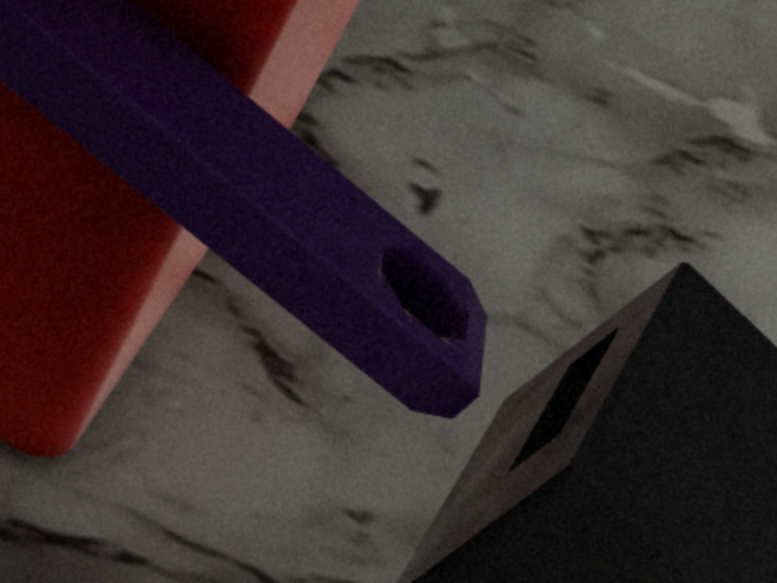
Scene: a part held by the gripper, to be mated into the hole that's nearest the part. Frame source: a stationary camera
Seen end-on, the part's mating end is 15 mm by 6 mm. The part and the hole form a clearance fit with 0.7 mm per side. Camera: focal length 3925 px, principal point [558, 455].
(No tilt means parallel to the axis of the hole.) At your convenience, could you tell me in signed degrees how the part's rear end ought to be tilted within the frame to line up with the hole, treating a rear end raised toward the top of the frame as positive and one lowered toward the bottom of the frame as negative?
+3°
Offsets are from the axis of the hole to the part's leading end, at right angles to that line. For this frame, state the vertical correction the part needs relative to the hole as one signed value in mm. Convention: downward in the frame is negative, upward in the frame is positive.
+3.6 mm
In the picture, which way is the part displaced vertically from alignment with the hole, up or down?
Down
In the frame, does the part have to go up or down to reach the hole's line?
It has to go up in the frame.
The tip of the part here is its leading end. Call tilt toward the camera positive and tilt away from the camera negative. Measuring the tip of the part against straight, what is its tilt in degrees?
-9°
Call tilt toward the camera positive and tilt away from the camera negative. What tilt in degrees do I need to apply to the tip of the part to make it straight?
+9°
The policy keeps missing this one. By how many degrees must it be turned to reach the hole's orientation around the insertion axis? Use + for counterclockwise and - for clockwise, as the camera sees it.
-15°
